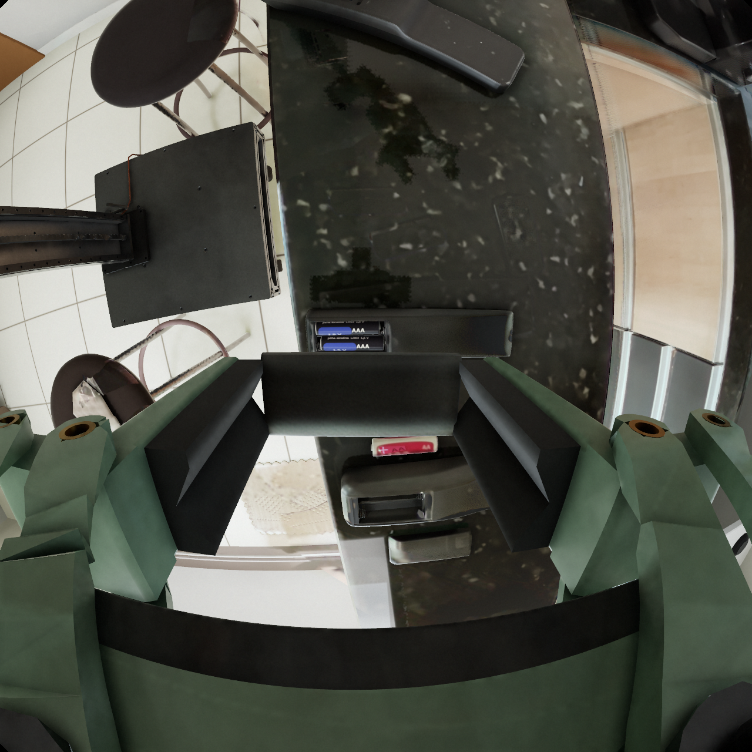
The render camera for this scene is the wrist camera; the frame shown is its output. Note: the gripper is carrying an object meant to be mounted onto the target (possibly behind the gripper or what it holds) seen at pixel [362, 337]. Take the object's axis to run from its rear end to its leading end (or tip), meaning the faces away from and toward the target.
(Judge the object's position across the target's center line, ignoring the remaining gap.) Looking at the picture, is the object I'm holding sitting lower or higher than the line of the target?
higher
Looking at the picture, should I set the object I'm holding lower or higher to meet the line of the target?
lower
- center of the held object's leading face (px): (361, 395)
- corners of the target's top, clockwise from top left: (305, 317), (418, 316), (417, 357), (307, 358)
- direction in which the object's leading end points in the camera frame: [-0.04, -0.30, 0.95]
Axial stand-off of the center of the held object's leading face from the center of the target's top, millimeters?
Unclear when looking along the axis: roughly 123 to 148 mm. A look from the side would help.
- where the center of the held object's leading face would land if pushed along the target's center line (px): (360, 315)
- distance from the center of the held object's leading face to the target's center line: 14.8 mm
